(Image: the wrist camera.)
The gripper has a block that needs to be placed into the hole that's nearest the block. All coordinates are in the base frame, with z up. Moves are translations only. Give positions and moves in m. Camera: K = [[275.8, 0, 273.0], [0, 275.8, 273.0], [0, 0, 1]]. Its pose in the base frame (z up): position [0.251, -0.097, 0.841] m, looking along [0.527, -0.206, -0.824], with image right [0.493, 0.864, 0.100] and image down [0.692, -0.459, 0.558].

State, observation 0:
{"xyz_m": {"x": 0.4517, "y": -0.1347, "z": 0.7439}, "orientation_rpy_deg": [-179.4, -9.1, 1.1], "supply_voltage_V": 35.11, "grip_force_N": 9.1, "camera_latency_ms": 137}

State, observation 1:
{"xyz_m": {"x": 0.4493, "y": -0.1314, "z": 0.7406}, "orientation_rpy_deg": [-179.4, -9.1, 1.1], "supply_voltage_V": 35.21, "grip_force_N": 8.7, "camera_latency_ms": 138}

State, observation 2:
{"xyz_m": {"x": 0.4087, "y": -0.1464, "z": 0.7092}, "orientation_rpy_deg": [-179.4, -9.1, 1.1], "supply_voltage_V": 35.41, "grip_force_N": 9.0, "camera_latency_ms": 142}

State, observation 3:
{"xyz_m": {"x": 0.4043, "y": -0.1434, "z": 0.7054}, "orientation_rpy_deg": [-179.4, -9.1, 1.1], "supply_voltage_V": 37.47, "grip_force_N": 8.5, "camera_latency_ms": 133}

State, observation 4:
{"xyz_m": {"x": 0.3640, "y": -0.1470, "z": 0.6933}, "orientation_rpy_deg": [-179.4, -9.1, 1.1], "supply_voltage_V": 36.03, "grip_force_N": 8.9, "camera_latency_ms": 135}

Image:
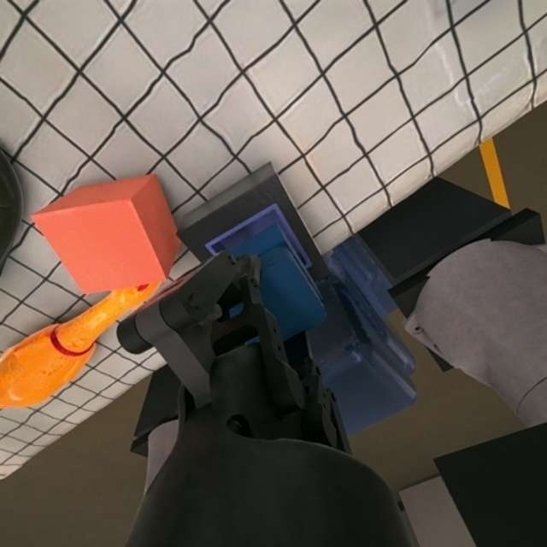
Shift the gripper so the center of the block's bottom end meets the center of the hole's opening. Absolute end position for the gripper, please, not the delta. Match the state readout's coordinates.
{"x": 0.3630, "y": -0.1475, "z": 0.6686}

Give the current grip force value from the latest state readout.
8.9 N

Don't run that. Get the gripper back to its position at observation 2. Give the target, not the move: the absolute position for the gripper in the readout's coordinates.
{"x": 0.4087, "y": -0.1464, "z": 0.7092}

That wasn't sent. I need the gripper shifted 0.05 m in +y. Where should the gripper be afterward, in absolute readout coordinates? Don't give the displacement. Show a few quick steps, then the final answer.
Now at {"x": 0.3640, "y": -0.1470, "z": 0.6933}
Move by {"x": 0.0000, "y": 0.0500, "z": 0.0000}
x: 0.3640 + 0.0000 = 0.3640
y: -0.1470 + 0.0500 = -0.0970
z: 0.6933 + 0.0000 = 0.6933
=> {"x": 0.3640, "y": -0.0970, "z": 0.6933}
